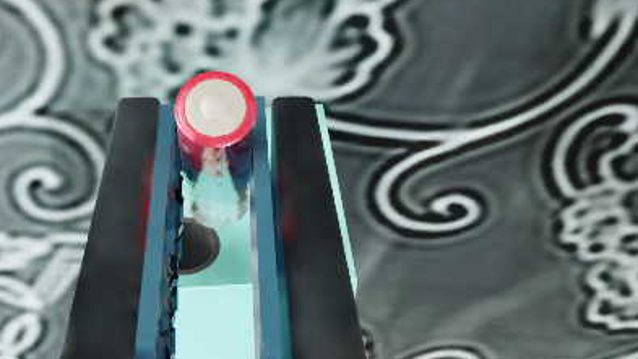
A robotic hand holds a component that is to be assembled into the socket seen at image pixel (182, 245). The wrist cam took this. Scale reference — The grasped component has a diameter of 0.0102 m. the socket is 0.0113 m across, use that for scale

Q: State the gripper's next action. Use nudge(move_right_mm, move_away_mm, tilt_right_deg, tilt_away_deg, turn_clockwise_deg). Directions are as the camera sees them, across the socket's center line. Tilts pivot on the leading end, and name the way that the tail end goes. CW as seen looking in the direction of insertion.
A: nudge(-6.4, 7.1, 1, 27, 0)
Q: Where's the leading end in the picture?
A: (218, 199)
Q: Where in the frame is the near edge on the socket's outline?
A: (183, 270)
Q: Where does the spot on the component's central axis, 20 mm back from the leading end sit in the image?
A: (217, 162)
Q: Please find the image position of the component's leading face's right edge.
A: (249, 197)
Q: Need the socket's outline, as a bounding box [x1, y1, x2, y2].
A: [151, 221, 213, 270]
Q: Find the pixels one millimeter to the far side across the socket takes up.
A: 4.3
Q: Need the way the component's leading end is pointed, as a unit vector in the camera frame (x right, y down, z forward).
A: [0.04, 0.31, 0.95]
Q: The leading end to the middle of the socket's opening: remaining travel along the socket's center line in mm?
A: 20.1 mm
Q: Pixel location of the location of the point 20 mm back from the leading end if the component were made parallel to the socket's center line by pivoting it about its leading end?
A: (216, 109)
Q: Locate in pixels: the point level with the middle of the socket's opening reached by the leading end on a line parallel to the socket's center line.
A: (219, 275)
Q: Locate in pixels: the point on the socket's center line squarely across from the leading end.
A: (178, 168)
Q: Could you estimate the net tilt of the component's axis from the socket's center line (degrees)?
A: 27 deg
